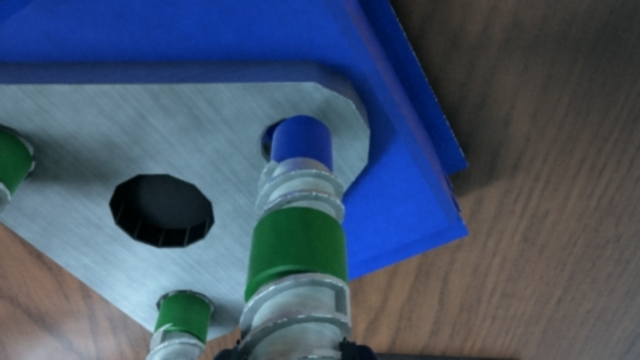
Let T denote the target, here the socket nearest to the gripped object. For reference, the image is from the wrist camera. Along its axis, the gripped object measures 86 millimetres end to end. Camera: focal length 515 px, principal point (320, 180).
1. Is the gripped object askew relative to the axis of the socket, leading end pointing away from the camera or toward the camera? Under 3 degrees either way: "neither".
neither
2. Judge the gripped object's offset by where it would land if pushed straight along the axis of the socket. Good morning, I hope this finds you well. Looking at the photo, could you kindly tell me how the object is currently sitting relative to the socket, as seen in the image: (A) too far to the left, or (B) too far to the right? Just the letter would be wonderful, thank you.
B
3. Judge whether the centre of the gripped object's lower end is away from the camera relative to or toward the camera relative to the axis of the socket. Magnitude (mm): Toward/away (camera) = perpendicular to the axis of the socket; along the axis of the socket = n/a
toward, 14.3 mm
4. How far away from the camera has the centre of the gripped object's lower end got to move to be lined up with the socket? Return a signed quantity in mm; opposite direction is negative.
14.3
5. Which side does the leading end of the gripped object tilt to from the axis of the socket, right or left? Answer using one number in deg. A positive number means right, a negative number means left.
1
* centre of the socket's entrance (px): (294, 149)
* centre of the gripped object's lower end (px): (302, 134)
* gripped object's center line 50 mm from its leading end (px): (297, 280)
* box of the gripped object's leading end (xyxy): [276, 112, 328, 155]
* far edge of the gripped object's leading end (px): (302, 155)
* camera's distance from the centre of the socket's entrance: 15.9 cm
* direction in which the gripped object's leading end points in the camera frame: [-0.01, -0.65, 0.76]
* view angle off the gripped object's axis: 35 degrees
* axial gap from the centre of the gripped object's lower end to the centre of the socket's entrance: 12.8 mm
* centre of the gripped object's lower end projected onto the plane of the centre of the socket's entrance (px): (302, 109)
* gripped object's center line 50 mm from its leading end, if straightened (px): (304, 278)
